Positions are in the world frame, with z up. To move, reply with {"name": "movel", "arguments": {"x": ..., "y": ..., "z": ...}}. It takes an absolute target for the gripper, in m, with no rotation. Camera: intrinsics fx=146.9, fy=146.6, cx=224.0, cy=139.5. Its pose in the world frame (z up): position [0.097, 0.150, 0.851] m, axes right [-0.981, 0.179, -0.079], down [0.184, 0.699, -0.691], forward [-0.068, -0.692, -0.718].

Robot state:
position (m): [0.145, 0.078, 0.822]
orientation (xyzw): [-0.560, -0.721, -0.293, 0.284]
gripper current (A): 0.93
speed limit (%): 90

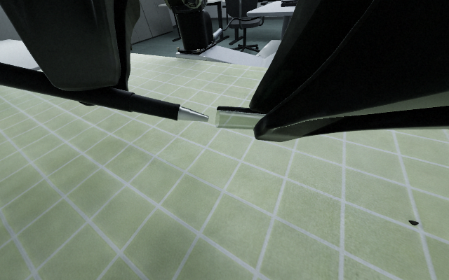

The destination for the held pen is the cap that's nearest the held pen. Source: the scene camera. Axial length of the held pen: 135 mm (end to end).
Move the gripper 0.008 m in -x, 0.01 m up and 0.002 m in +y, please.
{"name": "movel", "arguments": {"x": 0.137, "y": 0.080, "z": 0.832}}
